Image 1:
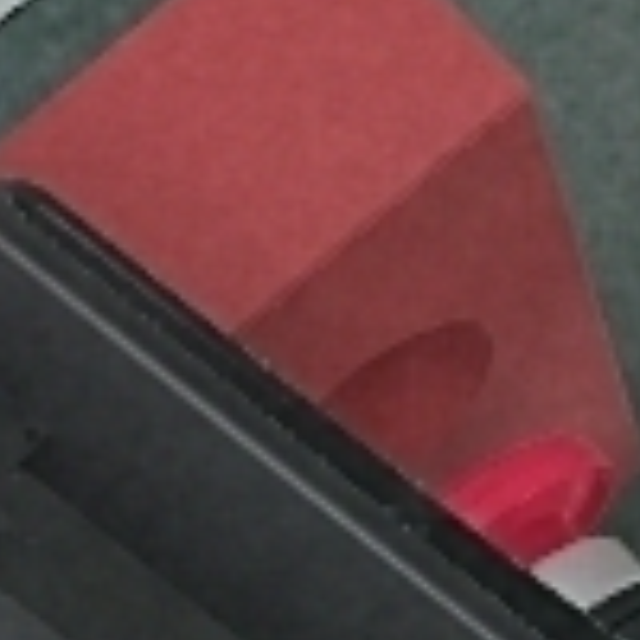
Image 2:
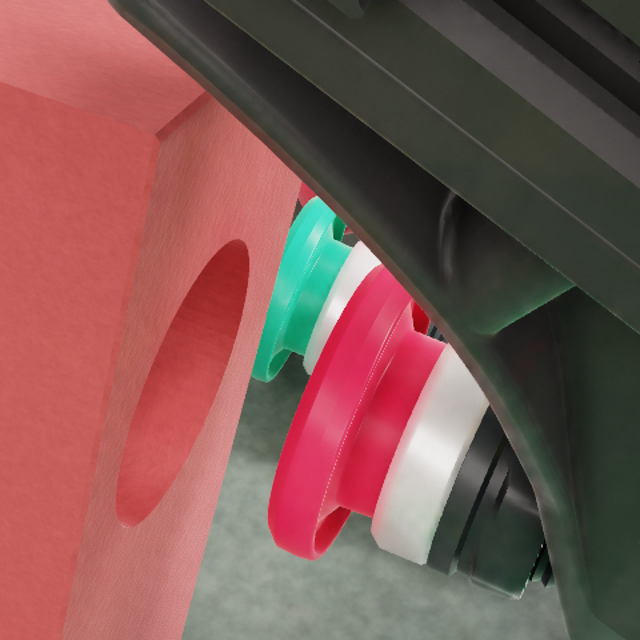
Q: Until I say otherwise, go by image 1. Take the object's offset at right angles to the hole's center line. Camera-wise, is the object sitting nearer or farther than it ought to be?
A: nearer
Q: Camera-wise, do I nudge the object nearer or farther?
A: farther
